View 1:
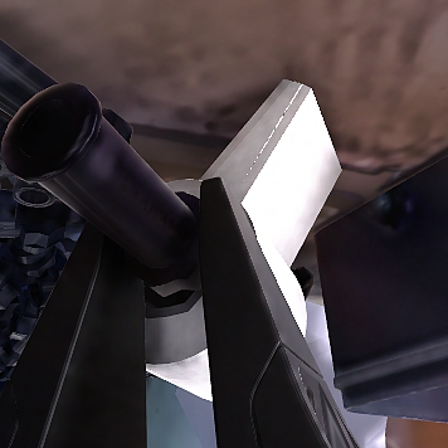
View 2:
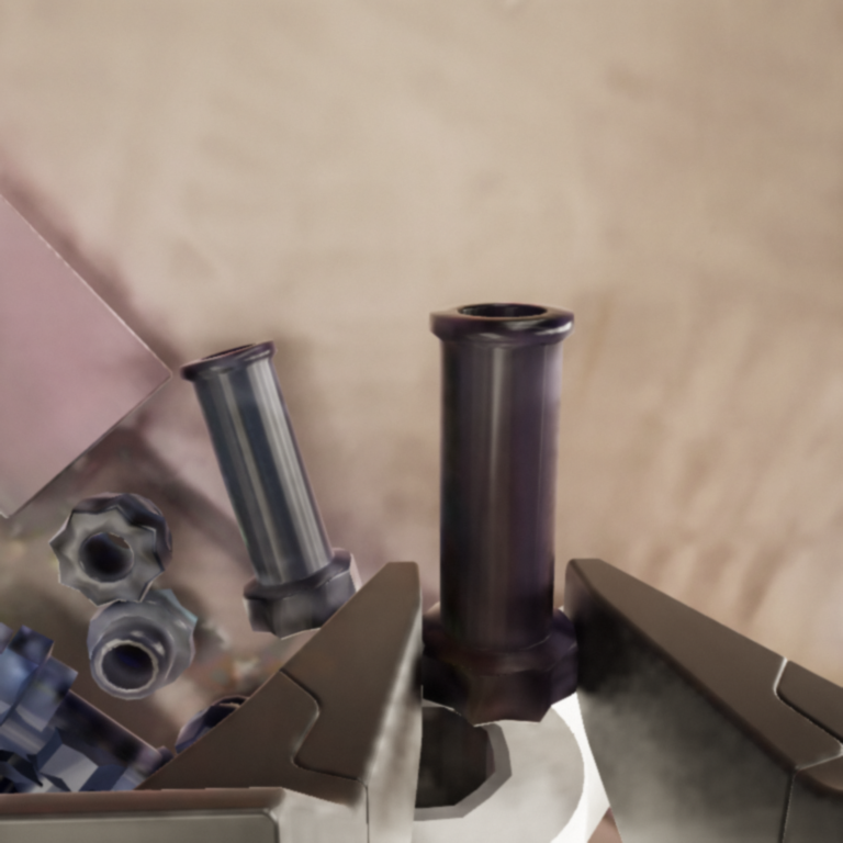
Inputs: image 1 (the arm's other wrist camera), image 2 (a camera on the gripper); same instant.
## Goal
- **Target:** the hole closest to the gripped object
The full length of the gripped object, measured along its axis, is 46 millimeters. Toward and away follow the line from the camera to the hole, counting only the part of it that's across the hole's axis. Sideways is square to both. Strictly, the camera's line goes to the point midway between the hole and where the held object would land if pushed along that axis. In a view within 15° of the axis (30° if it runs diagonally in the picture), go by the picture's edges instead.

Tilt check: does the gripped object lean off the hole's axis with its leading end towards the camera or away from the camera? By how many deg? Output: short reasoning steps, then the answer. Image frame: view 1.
If it were straight, the gripped object would be seen about 33° from end-on
It's seen about 34° from end-on
Its tail end leans 34 - 33 = 1° away from the camera, so its leading end points towards the camera
Answer: 1° towards
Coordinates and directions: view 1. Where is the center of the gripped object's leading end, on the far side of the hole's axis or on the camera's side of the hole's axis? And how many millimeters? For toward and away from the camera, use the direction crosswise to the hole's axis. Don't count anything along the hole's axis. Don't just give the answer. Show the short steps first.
View 1: leading end at [182, 250], hole at [167, 263]
View 2: leading end at [495, 681], hole at [416, 752]
Let g be the gap along the axis, d the offset away from view 1's camera, and s the offset downward in view 1
s ≈ -4.1 mm
In view 1 it looks -0.6 mm out along the axis: 0.55 g + 0.83 d + 0.02 s = -0.6
In view 2 it looks 8.2 mm out along the axis: 0.79 g + 0.43 d - 0.44 s = 8.2
Solving: g = 13.2 mm, d = -9.4 mm
Answer: 9.4 mm to the camera's side
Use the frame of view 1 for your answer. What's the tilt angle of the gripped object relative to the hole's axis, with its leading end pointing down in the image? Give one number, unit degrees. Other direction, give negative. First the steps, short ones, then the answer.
Leading end at [182, 250]
30 mm back along its center line: [105, 179]
If it were straight, that would be at [107, 178]
The difference has a component of 2.6 px down in the image
At about 6.29 px/mm, that's 2.6 / 6.29 = 0.4 mm
Its tail end leans asin(0.4 / 30) = 1° that way, so its leading end points up in the image
Answer: -1
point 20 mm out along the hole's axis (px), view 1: [125, 227]
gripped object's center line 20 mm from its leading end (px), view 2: [497, 532]
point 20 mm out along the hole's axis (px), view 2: [417, 617]
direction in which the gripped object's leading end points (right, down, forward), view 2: [0.01, 0.96, 0.28]
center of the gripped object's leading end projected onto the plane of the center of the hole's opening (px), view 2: [492, 772]
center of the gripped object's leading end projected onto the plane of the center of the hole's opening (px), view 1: [206, 273]
